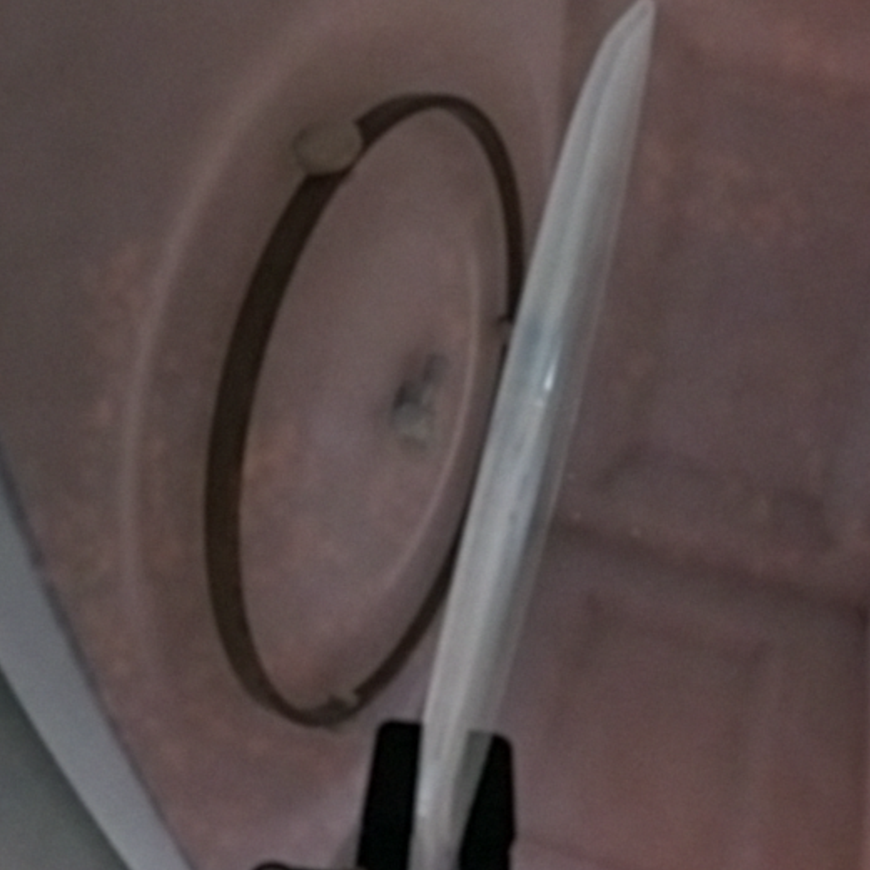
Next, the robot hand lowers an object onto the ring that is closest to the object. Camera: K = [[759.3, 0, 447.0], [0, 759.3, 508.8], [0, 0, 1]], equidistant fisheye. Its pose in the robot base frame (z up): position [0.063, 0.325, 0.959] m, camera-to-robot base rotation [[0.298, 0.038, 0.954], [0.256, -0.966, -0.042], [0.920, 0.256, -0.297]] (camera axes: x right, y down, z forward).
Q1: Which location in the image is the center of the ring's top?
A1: [425, 422]

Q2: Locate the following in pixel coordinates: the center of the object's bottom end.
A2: [509, 454]

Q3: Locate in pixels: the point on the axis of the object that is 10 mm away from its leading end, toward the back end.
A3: [545, 463]

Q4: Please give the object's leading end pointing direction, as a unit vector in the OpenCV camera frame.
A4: [-0.96, -0.24, 0.10]

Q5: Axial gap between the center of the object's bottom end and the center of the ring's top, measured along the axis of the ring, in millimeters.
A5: 25.9 mm

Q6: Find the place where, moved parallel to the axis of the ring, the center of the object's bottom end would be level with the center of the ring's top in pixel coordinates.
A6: [423, 432]

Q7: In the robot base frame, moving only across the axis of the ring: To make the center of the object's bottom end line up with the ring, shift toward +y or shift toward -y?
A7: +y

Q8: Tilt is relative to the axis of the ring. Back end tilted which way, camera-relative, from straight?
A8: Away from the camera.

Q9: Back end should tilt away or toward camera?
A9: toward

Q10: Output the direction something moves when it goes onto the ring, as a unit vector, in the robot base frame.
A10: [0.00, 0.00, -1.00]

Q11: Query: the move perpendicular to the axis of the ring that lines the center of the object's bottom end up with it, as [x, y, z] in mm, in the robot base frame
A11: [-0.7, 2.9, 0.0]
